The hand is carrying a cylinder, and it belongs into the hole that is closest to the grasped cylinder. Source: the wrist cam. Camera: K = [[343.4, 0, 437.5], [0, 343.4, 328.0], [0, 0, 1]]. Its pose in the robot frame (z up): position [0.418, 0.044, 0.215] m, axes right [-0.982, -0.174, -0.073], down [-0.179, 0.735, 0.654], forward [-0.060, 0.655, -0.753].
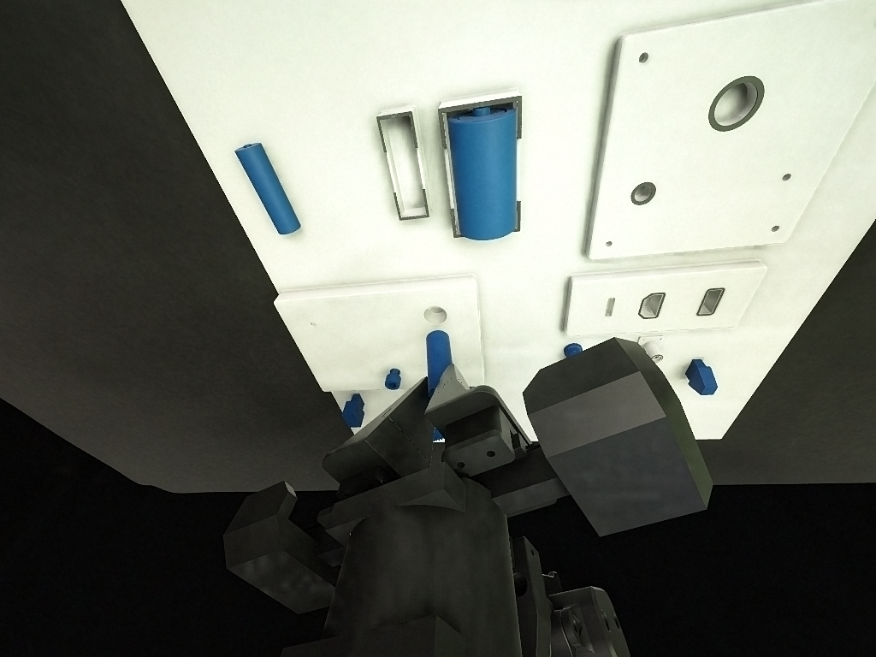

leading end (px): [437, 338]
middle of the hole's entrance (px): [435, 315]
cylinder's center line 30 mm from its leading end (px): [440, 370]
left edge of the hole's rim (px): [423, 314]
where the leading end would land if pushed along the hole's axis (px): [439, 319]

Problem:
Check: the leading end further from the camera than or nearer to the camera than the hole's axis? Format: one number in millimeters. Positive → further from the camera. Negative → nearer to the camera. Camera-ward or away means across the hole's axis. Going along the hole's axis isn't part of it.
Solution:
3.1

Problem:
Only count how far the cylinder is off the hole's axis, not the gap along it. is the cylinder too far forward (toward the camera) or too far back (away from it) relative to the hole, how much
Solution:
too far back, 3.1 mm

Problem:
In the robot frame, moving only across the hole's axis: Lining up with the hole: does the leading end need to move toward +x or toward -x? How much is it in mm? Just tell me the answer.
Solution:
+x, 3.8 mm

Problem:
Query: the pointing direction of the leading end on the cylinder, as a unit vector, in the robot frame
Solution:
[0.13, 0.04, -0.99]

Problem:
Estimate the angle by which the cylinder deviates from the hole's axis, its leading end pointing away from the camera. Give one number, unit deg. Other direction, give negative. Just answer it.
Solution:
1.5

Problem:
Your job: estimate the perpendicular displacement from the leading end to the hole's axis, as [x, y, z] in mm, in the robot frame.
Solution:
[3.8, -2.8, 0.0]

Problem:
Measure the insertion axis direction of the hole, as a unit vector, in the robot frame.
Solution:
[0.00, 0.00, -1.00]

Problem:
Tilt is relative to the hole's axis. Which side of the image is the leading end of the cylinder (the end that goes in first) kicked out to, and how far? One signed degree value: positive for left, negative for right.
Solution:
7.4°

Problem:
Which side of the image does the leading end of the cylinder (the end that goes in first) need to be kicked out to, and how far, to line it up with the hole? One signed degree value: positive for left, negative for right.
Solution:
-7.4°

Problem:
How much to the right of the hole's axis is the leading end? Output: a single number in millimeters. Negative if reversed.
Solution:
3.6

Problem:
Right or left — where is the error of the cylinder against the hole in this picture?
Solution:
Right
